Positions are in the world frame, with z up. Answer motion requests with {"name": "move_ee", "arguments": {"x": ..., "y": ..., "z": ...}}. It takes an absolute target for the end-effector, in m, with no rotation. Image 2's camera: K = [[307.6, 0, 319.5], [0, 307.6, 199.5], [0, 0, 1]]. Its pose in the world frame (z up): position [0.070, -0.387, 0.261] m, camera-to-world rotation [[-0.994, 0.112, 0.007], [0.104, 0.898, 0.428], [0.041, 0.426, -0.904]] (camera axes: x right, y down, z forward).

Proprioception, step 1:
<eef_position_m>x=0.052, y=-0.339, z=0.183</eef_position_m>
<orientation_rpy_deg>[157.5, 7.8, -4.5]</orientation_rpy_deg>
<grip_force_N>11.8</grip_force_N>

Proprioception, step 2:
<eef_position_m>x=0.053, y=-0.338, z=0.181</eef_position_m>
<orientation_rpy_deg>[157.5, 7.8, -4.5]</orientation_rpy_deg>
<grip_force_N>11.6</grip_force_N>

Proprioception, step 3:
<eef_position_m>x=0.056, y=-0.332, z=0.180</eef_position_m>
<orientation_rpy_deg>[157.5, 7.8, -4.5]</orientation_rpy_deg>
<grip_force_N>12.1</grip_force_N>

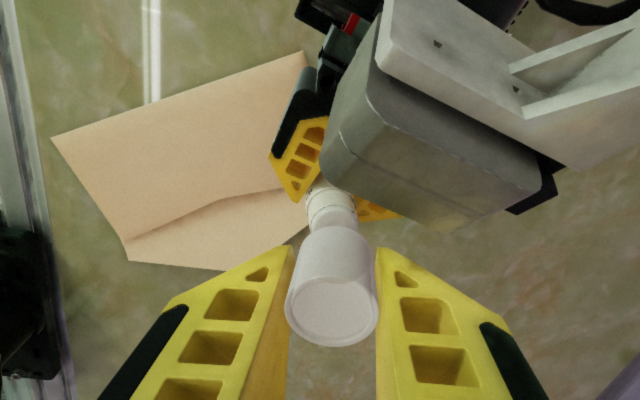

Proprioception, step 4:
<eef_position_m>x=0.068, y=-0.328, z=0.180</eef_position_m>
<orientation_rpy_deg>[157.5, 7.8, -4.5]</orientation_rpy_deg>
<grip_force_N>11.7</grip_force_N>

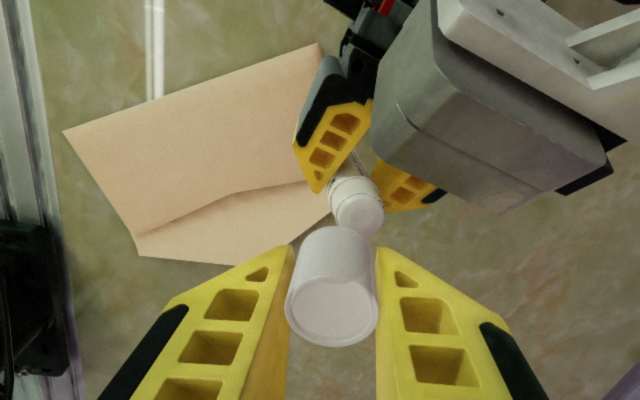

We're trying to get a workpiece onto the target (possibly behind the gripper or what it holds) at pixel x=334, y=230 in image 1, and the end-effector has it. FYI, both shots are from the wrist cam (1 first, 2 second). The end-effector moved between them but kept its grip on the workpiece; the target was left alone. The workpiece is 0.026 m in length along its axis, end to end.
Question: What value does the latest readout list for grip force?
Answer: 11.7 N
